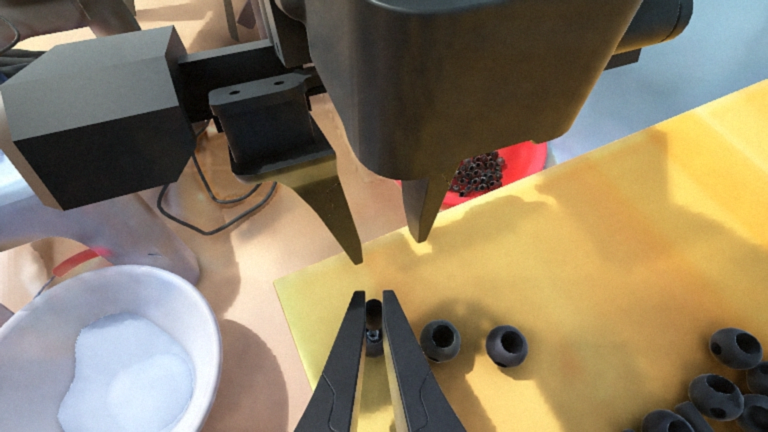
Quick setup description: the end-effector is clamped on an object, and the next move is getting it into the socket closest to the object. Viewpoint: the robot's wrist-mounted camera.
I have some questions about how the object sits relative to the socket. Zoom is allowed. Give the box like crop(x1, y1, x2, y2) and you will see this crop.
crop(320, 270, 420, 370)
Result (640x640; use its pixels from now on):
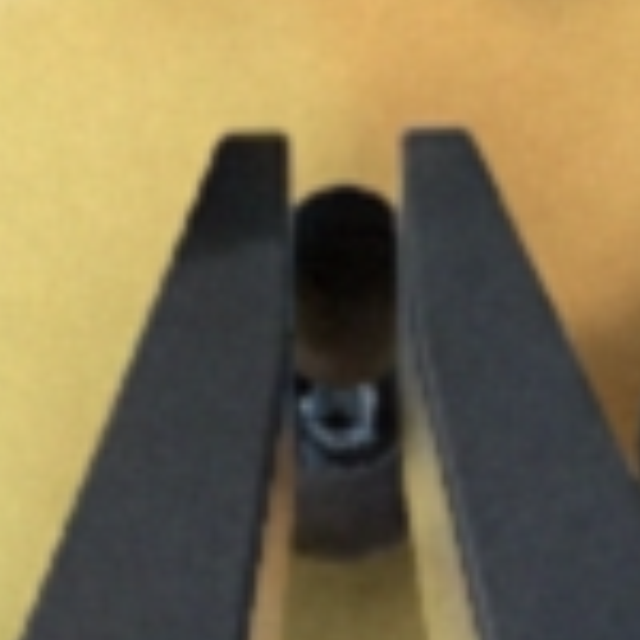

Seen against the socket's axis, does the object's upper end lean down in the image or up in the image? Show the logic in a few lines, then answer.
Leading end at (343, 337)
10 mm back along its center line: (344, 258)
If it were straight, that would be at (346, 291)
The difference has a component of 34.0 px up in the image
At about 16.46 px/mm, that's 34.0 / 16.46 = 2.1 mm
Its upper end leans asin(2.1 / 10) = 12° that way, so its leading end points down in the image
Final answer: up

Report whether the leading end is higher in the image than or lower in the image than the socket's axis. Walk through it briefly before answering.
Leading end at (343, 337), socket at (340, 397)
Gap along the axis ≈ 7.6 mm
Pushed straight in, it lands at (341, 369)
Its miss has a component of 28.4 px up in the image
Scale that way ≈ 15.38 px/mm
Offset = 28.4 / 15.38 = 1.8 mm
Final answer: higher
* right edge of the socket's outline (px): (411, 398)
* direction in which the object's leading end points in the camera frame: [-0.02, 0.67, 0.74]
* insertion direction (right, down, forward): [-0.04, 0.51, 0.86]
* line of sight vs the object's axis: 27 degrees
